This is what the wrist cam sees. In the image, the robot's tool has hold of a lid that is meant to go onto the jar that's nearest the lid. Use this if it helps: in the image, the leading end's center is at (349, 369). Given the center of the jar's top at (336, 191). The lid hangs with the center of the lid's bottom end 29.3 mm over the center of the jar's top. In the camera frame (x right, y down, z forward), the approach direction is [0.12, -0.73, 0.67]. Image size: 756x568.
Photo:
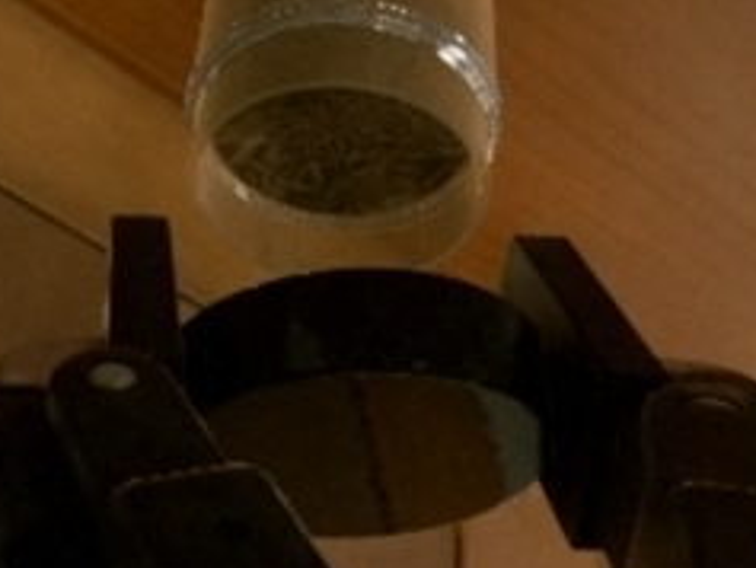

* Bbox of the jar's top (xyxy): [187, 80, 490, 287]
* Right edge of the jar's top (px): (490, 200)
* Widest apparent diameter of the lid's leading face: 383 px
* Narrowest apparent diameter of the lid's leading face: 185 px
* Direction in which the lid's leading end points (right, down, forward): [0.00, -0.81, 0.59]
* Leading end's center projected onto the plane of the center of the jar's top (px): (357, 190)
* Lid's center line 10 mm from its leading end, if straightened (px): (345, 441)
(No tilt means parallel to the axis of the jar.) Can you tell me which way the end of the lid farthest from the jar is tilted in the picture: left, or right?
Right
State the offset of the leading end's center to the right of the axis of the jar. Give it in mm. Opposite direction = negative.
2.9
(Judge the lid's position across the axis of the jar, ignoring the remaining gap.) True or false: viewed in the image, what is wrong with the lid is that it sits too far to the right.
True
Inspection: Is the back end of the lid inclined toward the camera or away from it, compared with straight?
The back end is inclined 6.8° away from the camera.
